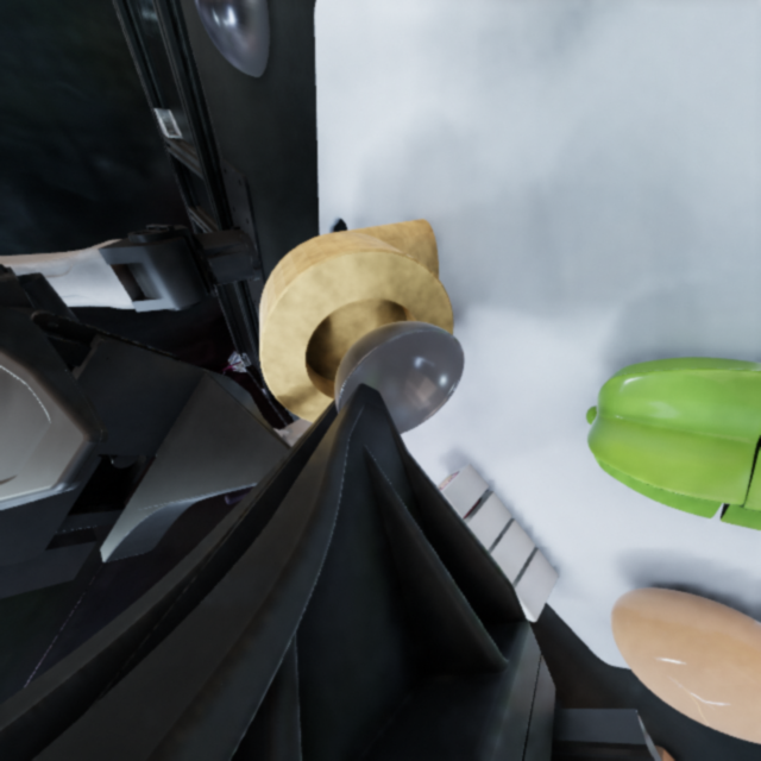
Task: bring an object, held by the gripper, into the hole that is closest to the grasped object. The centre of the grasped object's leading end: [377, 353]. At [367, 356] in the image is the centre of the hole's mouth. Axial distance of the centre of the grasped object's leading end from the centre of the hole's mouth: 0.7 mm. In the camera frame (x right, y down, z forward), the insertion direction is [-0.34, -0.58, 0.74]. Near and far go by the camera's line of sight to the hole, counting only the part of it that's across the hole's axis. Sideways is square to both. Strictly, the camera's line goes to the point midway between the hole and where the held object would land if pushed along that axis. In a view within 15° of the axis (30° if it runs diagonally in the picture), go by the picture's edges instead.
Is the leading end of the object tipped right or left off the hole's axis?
Left
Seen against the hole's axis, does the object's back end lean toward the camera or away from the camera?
Away
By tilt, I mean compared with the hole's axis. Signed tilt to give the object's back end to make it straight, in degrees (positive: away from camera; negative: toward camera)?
-5°
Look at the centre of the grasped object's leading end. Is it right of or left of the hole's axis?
Right
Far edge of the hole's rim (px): [390, 392]
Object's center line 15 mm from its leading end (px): [392, 373]
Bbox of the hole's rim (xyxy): [305, 298, 422, 402]
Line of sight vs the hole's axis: 37°
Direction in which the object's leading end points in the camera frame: [-0.41, -0.61, 0.67]
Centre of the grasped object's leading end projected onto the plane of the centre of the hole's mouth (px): [376, 352]
